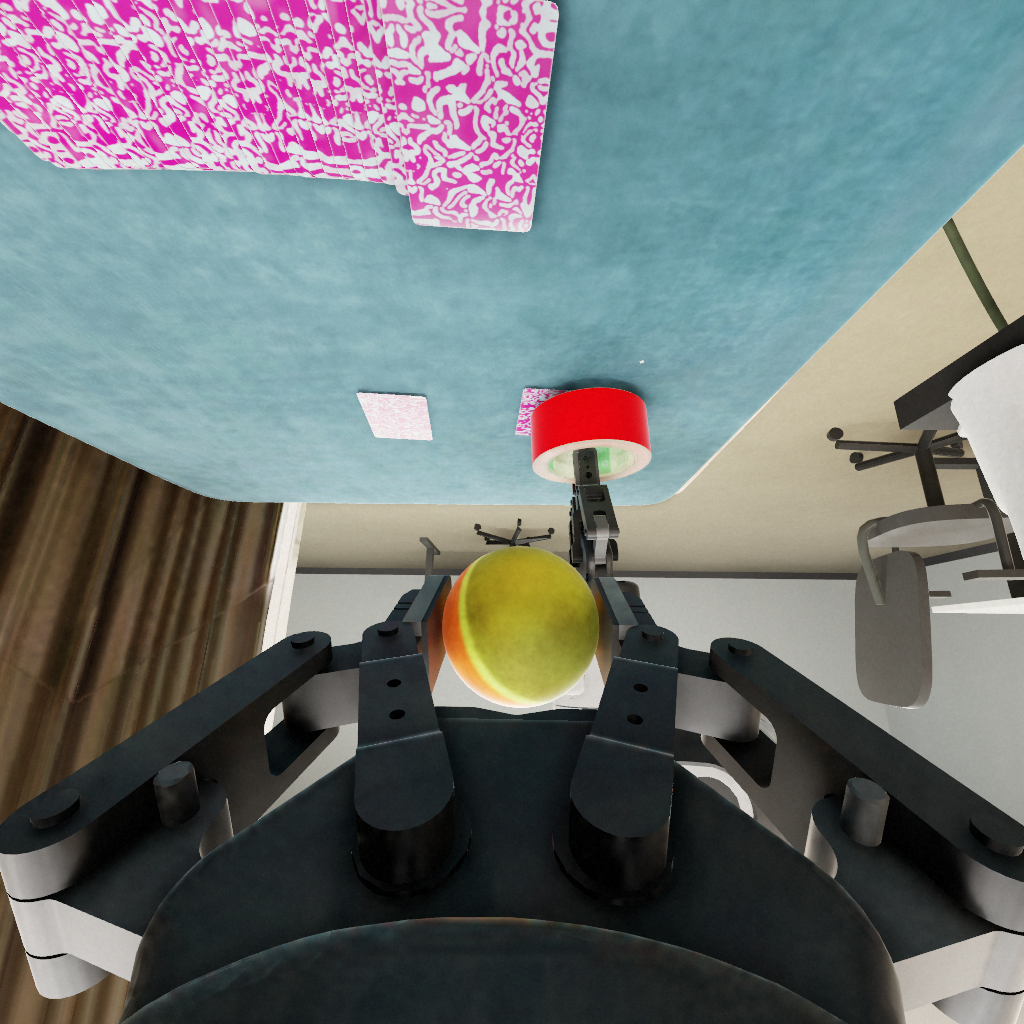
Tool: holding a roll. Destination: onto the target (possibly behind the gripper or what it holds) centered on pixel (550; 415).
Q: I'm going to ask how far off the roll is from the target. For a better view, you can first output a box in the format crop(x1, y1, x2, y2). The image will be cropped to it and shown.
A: crop(510, 270, 770, 530)
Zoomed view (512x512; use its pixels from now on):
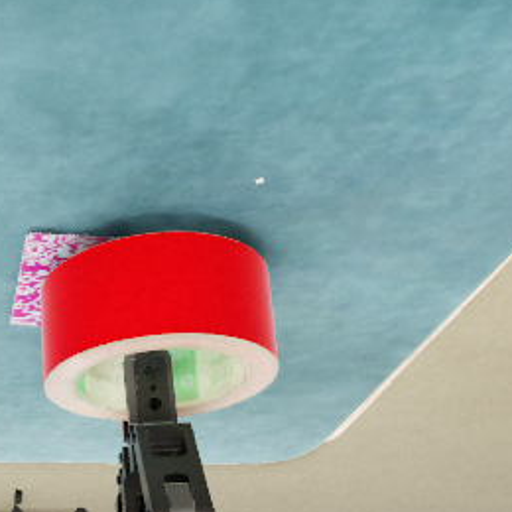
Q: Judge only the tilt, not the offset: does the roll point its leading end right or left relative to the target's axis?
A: Left
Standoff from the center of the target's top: 7.0 mm
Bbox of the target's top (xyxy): [11, 233, 163, 329]
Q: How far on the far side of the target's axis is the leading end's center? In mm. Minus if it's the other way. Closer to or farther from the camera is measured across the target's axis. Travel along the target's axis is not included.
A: -7.5
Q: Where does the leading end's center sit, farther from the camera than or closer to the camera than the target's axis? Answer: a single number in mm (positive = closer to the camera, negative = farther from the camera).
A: 7.5
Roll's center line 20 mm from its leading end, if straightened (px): [153, 330]
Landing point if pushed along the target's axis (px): [151, 275]
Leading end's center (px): [152, 289]
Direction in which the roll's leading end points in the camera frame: [-0.03, -0.96, 0.27]
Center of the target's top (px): [80, 286]
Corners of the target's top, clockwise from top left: [27, 233], [163, 239], [123, 329], [11, 324]
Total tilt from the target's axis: 3°
